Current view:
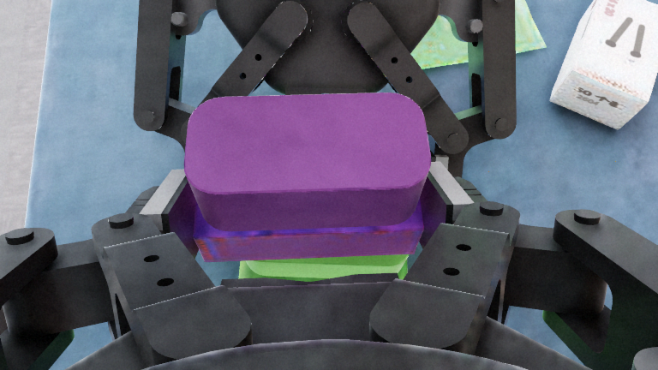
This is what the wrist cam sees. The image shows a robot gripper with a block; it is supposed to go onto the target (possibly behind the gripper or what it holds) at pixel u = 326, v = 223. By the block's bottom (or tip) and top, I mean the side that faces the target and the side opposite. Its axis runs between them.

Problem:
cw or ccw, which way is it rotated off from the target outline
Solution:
ccw

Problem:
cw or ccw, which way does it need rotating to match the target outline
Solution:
cw

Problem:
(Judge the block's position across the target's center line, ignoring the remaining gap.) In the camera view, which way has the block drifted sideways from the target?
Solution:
To the left

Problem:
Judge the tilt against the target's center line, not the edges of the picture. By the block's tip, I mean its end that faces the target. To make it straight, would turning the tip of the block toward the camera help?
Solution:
No

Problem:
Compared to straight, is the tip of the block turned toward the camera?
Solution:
Yes

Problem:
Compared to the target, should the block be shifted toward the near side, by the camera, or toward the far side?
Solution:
Toward the far side, 2.3 mm.

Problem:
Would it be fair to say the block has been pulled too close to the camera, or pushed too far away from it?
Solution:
pulled
